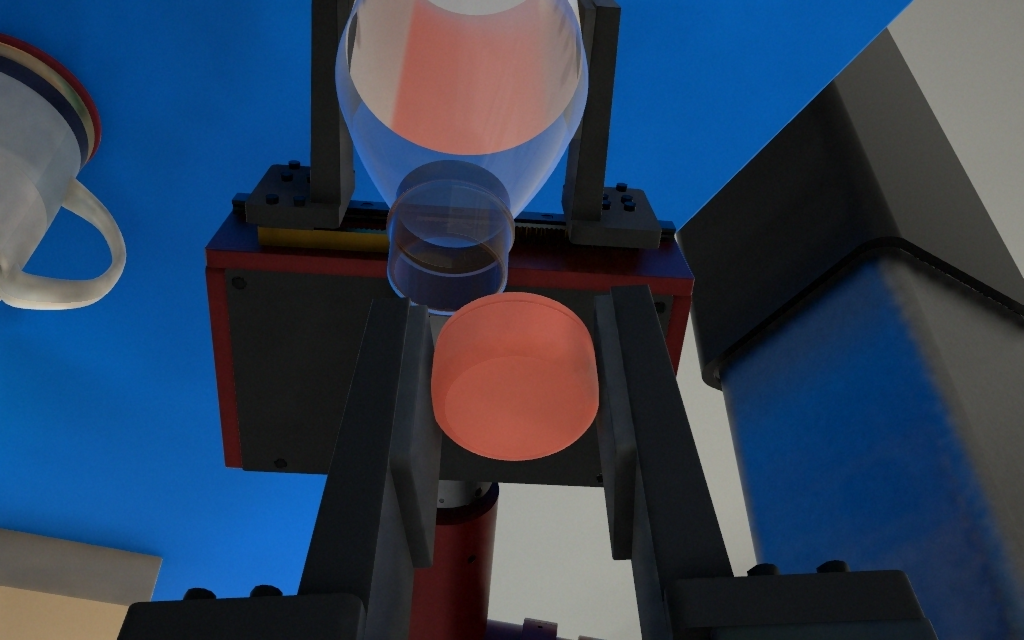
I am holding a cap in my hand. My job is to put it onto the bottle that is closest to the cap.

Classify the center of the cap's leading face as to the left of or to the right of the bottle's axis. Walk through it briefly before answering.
Leading end at [514, 352], bottle at [447, 275]
Gap along the axis ≈ 24.4 mm
Pushed straight on, it lands at [514, 260]
Its miss has a component of 66.1 px to the right
Scale that way ≈ 4.79 px/mm
Offset = 66.1 / 4.79 = 13.8 mm
=> right

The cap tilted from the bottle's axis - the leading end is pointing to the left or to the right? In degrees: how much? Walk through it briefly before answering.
Leading end at [514, 352]
10 mm back along its center line: [514, 389]
If it were straight, that would be at [514, 396]
The difference has a component of 0.3 px to the left
At about 5.57 px/mm, that's 0.3 / 5.57 = 0.1 mm
Its tail end leans asin(0.1 / 10) = 1° that way, so its leading end points to the right
=> right, 1°

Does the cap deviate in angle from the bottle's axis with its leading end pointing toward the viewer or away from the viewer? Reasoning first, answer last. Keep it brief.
Leading end at [514, 352]
10 mm back along its center line: [514, 389]
If it were straight, that would be at [514, 396]
The difference has a component of 6.0 px toward the viewer
At about 3.29 px/mm, that's 6.0 / 3.29 = 1.8 mm
Its tail end leans asin(1.8 / 10) = 10° that way, so its leading end points away from the viewer
=> away

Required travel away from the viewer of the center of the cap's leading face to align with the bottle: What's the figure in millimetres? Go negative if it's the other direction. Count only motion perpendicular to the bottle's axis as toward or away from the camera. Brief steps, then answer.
Leading end at [514, 352], bottle at [447, 275]
Gap along the axis ≈ 24.4 mm
Pushed straight on, it lands at [514, 260]
Its miss has a component of 17.9 px toward the viewer
Scale that way ≈ 3.35 px/mm
Offset = 17.9 / 3.35 = 5.3 mm
=> 5.3
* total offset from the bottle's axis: 14.8 mm
